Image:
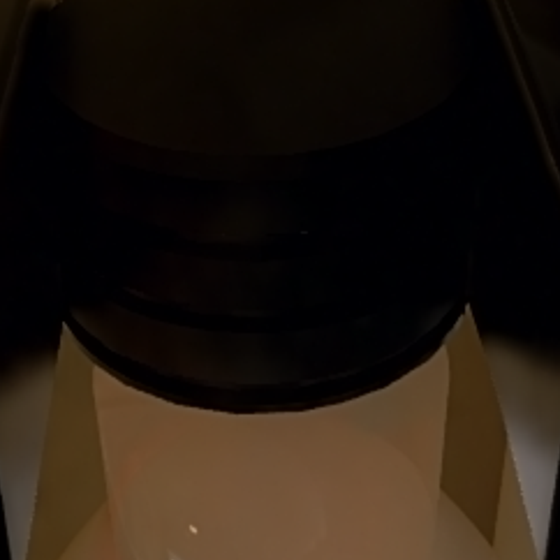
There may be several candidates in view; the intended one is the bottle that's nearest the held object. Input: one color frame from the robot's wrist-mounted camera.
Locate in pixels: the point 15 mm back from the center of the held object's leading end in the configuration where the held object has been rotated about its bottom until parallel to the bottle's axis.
(260, 88)
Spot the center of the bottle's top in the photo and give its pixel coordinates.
(271, 362)
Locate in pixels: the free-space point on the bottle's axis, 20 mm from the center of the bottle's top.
(266, 129)
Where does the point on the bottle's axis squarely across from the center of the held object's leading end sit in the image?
(270, 311)
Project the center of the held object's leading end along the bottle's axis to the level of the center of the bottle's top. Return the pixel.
(265, 316)
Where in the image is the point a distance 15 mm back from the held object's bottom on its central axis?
(258, 85)
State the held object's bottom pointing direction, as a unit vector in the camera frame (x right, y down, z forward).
[0.00, 0.82, 0.57]
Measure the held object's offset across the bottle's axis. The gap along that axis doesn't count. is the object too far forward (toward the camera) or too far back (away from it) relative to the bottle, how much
too far back, 4.8 mm
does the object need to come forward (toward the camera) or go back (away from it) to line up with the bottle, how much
forward, 4.8 mm
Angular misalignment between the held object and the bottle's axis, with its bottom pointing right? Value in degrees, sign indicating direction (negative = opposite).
0
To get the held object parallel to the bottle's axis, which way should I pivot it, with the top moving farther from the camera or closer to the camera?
Closer
